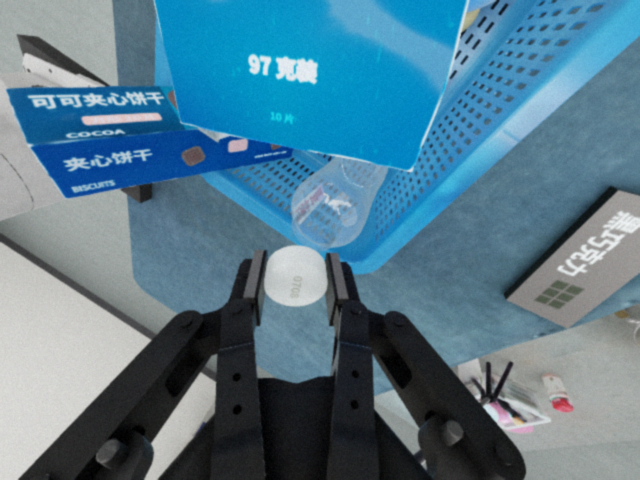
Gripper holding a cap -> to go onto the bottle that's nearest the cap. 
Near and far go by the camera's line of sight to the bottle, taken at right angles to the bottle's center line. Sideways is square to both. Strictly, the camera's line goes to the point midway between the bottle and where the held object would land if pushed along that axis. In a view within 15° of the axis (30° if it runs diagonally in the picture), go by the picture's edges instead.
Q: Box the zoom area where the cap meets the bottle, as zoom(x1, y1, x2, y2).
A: zoom(250, 180, 360, 290)
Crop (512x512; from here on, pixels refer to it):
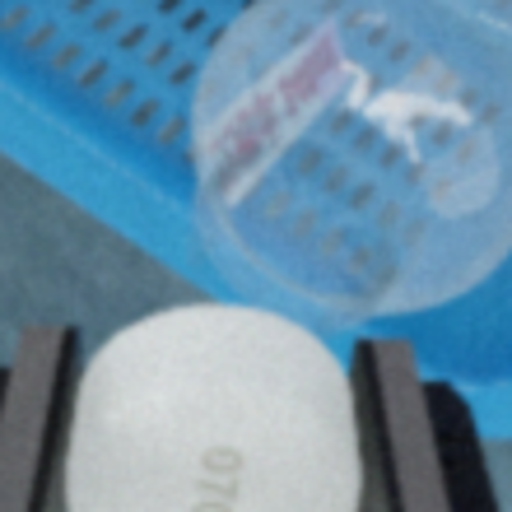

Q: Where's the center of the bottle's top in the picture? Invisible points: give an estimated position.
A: (279, 261)

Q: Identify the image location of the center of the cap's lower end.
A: (215, 405)

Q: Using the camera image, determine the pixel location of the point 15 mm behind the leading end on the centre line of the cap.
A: (214, 491)

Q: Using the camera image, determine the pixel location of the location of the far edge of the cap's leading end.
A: (163, 490)

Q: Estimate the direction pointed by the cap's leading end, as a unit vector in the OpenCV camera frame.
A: [-0.07, -0.60, 0.80]

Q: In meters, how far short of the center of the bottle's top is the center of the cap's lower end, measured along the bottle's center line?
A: 0.0204 m

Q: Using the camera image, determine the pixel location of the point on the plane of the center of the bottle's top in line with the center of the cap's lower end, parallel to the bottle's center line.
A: (274, 320)

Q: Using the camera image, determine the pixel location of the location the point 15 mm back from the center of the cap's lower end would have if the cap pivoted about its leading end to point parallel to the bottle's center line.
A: (163, 481)

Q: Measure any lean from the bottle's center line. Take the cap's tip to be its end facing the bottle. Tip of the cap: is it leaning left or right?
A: Left.

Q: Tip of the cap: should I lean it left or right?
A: Right.

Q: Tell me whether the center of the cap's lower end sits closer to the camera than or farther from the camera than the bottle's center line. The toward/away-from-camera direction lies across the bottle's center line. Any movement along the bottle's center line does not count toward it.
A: Farther

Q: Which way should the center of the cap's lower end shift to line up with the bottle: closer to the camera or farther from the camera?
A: Closer
